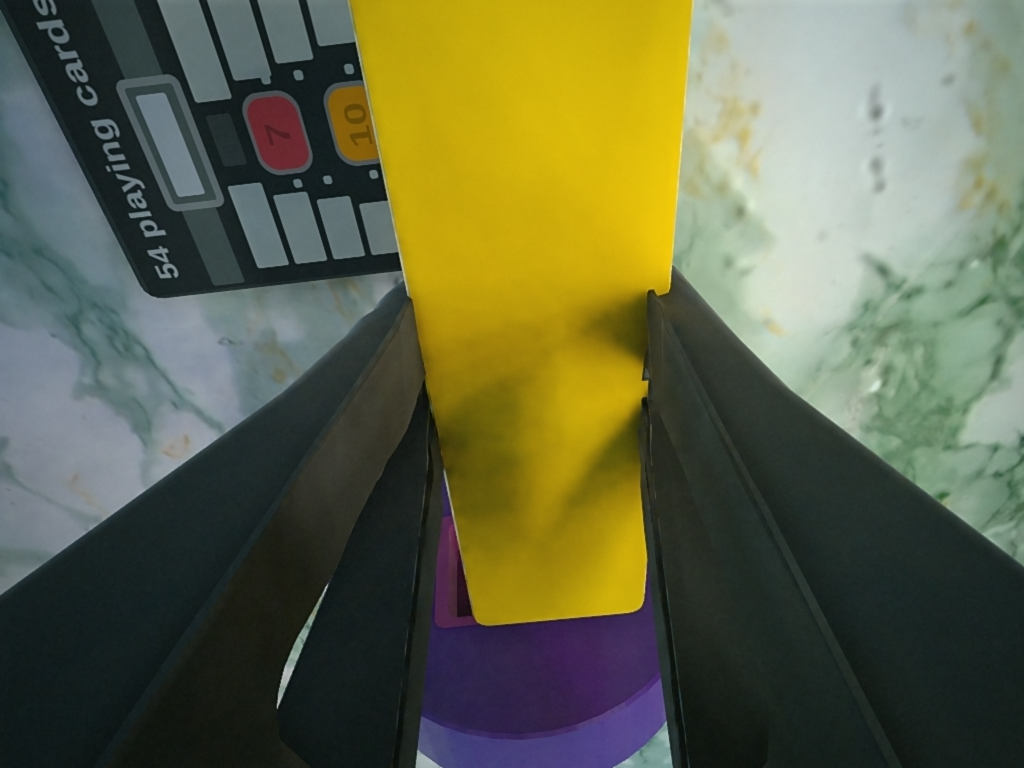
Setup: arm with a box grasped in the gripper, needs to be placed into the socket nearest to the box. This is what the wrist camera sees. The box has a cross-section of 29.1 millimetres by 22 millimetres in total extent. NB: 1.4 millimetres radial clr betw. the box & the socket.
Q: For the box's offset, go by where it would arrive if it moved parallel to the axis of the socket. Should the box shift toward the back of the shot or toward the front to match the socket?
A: Toward the back
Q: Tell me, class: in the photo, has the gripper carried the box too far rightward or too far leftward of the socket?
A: It has carried it too far rightward.
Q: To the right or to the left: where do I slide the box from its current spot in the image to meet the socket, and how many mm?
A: To the left, 6.0 mm
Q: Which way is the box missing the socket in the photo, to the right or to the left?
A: It's missing it to the right.
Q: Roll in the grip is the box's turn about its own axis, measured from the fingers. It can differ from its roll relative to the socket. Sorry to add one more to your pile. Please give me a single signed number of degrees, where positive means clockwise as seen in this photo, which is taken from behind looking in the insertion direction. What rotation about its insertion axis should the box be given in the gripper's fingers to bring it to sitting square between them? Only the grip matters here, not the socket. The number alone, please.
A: 6
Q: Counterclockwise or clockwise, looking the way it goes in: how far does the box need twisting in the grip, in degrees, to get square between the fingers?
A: clockwise, 6 degrees
